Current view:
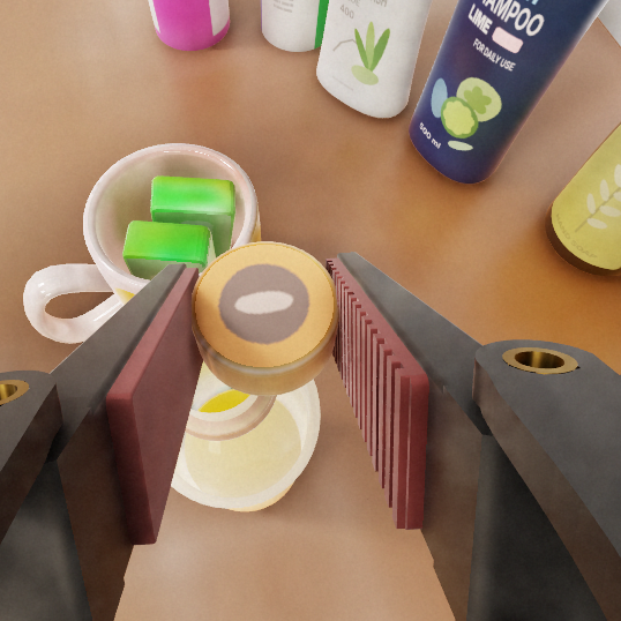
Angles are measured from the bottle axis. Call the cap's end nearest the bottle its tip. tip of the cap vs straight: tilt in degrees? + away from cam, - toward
-5°
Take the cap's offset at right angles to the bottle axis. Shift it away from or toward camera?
Toward
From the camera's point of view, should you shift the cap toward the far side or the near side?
The near side
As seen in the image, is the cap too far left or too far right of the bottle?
Too far right
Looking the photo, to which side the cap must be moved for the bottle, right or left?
Left
